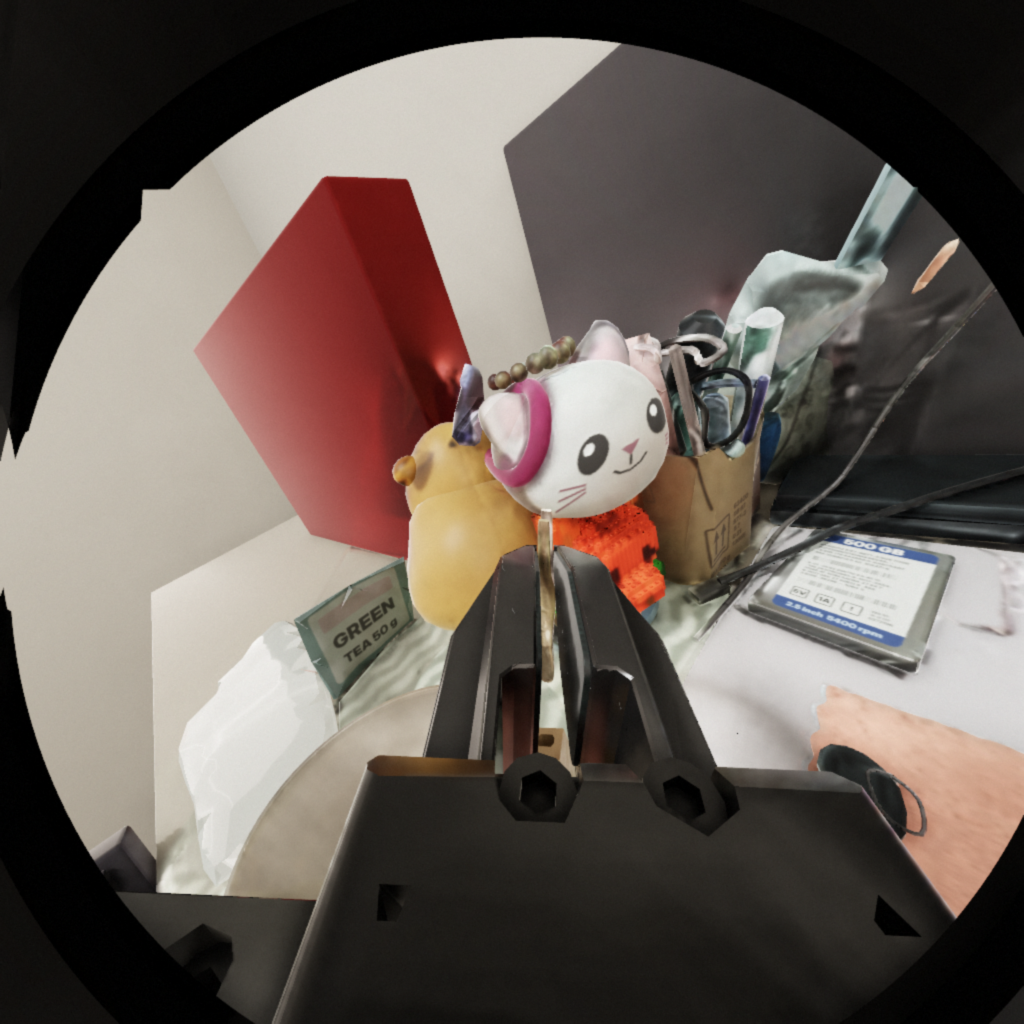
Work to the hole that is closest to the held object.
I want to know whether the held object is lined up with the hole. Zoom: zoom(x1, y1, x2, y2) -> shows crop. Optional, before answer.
zoom(470, 640, 640, 810)
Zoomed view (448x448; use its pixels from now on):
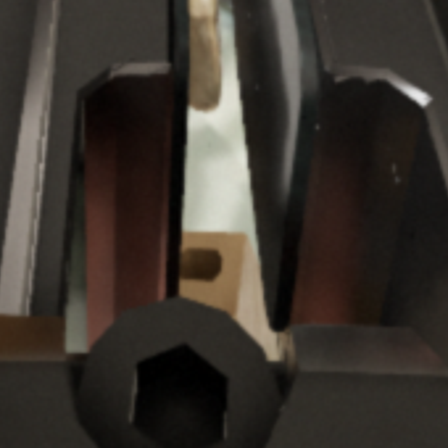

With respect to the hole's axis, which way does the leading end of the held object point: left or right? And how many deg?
left, 9°

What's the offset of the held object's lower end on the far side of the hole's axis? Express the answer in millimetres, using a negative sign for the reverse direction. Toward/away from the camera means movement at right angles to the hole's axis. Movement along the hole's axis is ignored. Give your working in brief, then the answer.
Leading end at (202, 106), hole at (199, 264)
Gap along the axis ≈ 28.6 mm
Pushed straight in, it lands at (248, 219)
Its miss has a component of 18.3 px away from the camera
Scale that way ≈ 5.65 px/mm
Offset = 18.3 / 5.65 = 3.2 mm
So: 3.2

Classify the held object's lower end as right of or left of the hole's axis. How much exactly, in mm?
right, 10.3 mm

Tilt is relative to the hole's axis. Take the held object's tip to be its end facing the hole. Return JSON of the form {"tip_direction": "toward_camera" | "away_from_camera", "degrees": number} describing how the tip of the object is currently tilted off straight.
{"tip_direction": "away_from_camera", "degrees": 18}

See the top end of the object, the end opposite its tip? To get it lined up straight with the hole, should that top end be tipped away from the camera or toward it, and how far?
Away from the camera, 18 degrees.
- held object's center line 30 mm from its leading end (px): (201, 3)
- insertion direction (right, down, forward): [0.31, 0.85, 0.42]
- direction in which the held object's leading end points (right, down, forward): [0.06, 0.76, 0.65]
